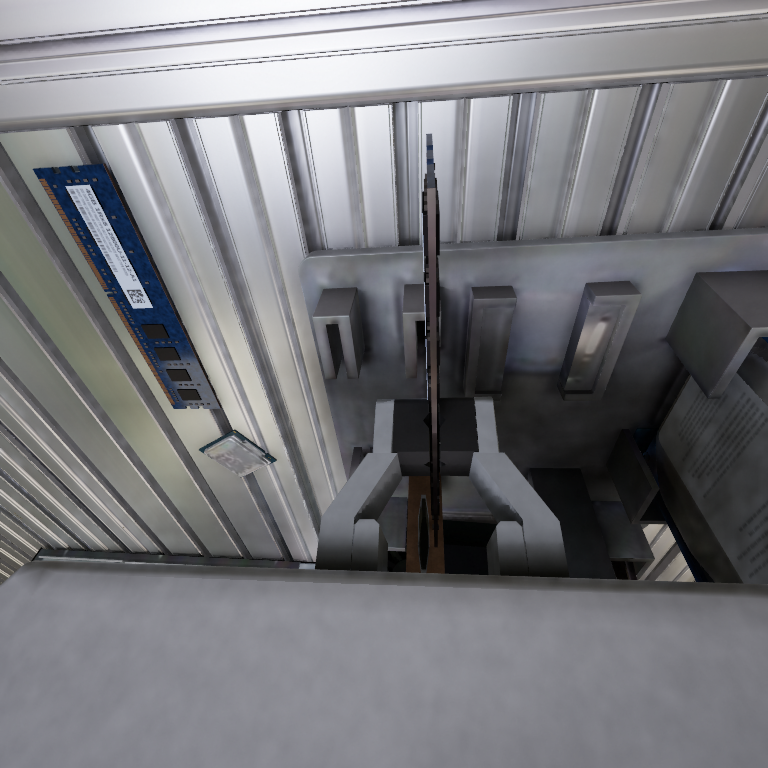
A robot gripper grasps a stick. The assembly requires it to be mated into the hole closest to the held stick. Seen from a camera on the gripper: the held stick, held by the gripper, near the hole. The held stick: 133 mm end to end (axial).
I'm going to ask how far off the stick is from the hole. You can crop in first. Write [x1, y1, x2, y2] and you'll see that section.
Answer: [270, 320, 620, 670]
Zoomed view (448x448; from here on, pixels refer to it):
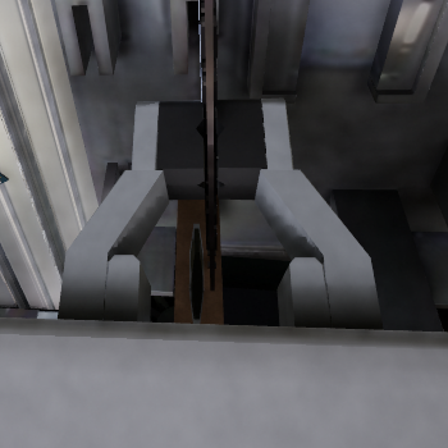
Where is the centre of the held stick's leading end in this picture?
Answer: (211, 244)
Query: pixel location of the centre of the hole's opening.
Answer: (196, 270)
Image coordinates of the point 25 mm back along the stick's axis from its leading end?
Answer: (210, 202)
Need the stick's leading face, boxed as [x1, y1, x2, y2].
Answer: [208, 203, 214, 291]
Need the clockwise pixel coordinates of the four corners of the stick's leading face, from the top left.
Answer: (208, 203), (212, 203), (214, 291), (210, 291)
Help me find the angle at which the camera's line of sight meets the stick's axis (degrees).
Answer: 27.6
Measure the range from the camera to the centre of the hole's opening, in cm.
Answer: 17.9 cm
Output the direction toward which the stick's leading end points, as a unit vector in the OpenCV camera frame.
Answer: [0.09, 0.70, 0.71]
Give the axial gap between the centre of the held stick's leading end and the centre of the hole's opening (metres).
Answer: 0.0047
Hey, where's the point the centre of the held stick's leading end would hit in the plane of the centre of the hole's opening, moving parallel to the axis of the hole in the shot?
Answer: (211, 252)
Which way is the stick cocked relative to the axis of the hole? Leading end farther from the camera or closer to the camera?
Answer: Farther
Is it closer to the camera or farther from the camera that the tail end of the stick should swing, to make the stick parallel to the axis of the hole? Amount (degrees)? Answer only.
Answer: 3.5 deg farther
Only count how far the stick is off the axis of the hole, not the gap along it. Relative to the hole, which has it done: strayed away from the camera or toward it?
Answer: away
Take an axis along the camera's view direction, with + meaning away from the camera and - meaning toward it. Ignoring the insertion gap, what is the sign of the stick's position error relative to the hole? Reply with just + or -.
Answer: +
